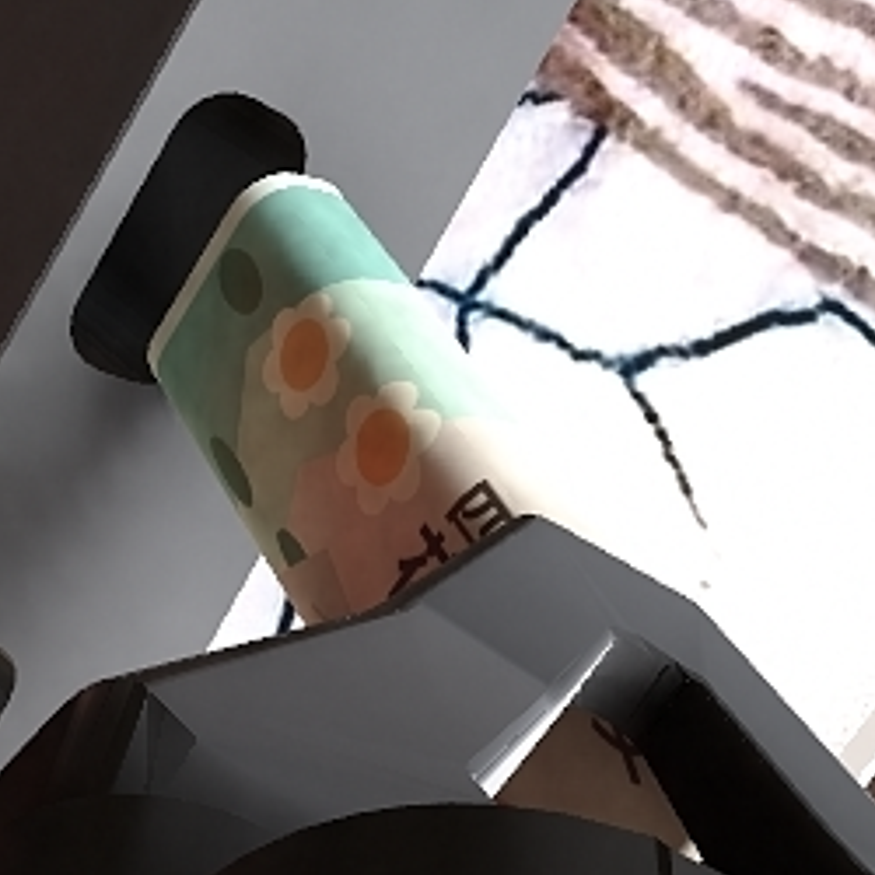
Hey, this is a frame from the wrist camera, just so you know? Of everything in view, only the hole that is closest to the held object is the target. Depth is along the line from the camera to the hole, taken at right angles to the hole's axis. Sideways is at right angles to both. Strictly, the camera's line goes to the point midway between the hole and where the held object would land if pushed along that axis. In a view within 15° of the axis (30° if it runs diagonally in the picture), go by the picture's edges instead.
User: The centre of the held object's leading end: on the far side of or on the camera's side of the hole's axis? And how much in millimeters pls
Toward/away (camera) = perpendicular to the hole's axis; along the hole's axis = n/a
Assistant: far side, 0.2 mm

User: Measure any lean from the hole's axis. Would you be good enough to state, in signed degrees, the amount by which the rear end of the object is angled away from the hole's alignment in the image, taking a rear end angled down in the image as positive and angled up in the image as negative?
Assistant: +14°

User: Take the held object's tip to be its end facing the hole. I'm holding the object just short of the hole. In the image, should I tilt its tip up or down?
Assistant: Down

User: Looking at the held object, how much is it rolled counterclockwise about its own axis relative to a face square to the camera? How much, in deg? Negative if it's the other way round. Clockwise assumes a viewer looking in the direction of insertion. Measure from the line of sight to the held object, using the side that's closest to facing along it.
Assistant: 33

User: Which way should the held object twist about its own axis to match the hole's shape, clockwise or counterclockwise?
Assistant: clockwise

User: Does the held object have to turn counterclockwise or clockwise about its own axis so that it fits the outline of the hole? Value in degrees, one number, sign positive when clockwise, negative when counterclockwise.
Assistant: 11

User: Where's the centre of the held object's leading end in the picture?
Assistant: (241, 277)

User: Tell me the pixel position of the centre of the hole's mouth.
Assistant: (191, 241)

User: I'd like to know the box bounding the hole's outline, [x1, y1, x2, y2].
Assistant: [70, 92, 305, 384]

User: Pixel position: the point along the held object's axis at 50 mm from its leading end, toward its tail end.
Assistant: (539, 709)

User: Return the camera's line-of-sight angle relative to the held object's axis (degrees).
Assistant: 47°

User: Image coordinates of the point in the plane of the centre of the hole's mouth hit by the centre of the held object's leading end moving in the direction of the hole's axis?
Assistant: (192, 241)
